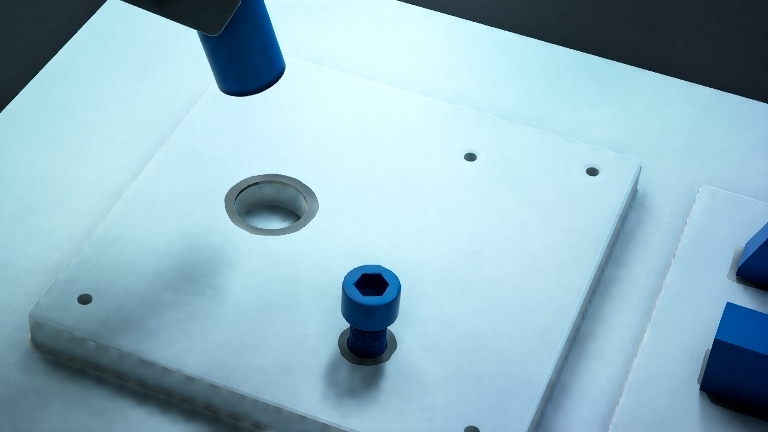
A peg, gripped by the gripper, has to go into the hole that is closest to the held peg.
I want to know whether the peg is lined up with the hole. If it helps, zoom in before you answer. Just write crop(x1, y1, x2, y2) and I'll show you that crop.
crop(60, 0, 430, 370)
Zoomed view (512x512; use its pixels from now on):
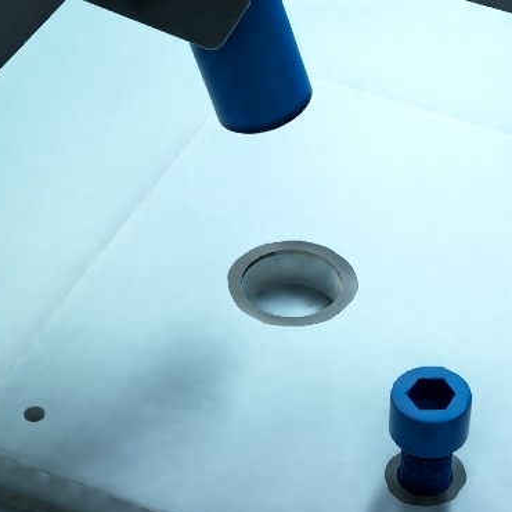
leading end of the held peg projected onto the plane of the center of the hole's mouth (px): [264, 280]
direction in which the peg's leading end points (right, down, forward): [0.23, 0.73, 0.65]
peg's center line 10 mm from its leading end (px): [247, 54]
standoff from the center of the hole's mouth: 37.7 mm
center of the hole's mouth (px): [291, 282]
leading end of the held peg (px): [265, 104]
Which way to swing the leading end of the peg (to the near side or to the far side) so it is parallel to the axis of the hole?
far side
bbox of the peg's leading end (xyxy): [218, 74, 313, 136]
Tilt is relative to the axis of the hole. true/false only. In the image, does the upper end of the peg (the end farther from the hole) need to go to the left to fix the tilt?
false
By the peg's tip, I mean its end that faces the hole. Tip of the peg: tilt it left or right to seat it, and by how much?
Left by 17°
